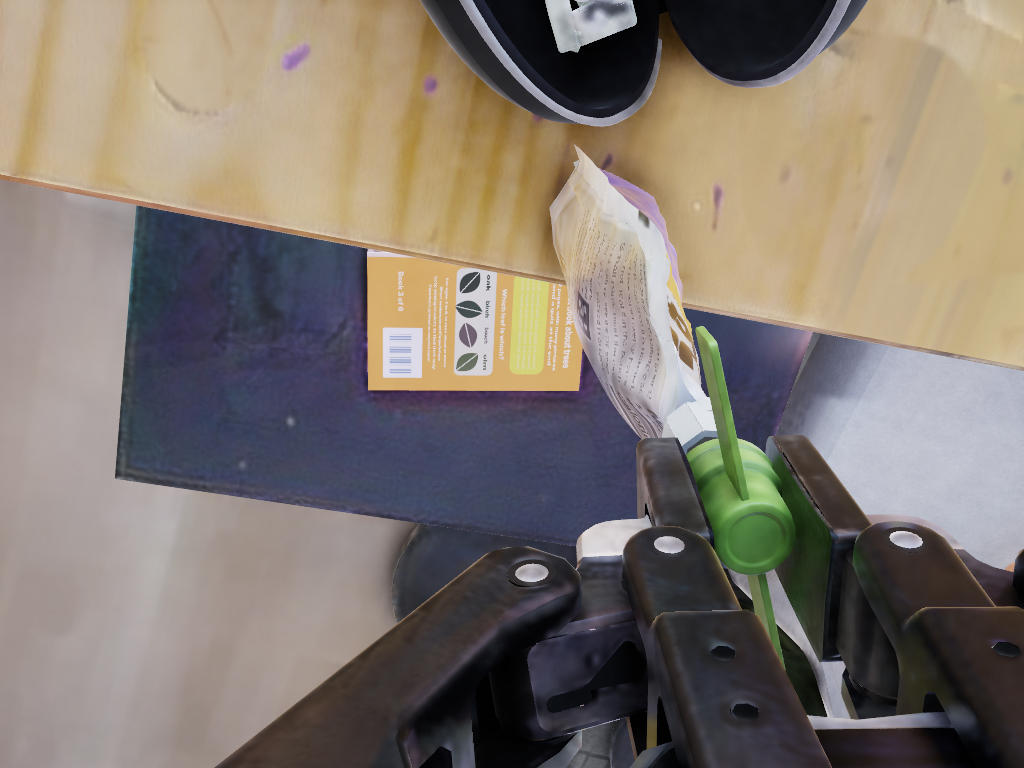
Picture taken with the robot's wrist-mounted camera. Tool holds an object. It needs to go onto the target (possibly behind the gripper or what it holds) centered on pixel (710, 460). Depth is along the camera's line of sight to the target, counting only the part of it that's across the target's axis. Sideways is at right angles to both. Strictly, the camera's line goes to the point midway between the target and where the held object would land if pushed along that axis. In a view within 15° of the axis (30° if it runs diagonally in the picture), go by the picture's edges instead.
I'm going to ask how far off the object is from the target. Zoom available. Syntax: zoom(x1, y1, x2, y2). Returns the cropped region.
zoom(620, 340, 850, 570)
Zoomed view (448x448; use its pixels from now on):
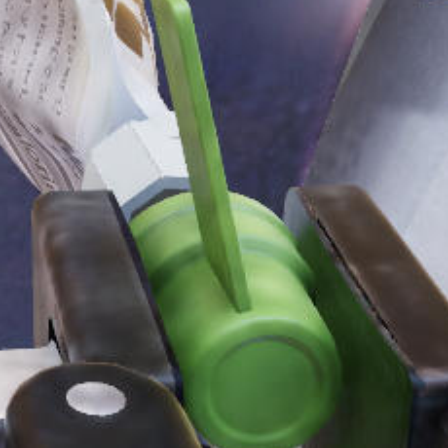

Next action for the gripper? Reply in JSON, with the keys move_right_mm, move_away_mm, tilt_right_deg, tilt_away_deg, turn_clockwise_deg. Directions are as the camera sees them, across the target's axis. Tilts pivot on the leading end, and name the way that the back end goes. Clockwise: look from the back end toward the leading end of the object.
{"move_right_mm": 0.4, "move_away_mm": -0.4, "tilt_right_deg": -1, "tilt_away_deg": 4, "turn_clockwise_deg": 0}
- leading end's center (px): (198, 281)
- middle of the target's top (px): (175, 234)
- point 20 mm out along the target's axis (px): (241, 345)
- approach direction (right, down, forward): [-0.09, -0.39, 0.92]
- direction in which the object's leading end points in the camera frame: [-0.07, -0.33, 0.94]
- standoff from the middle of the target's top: 8 mm
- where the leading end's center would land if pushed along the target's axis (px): (173, 239)
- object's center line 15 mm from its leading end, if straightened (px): (250, 371)
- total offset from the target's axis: 1 mm
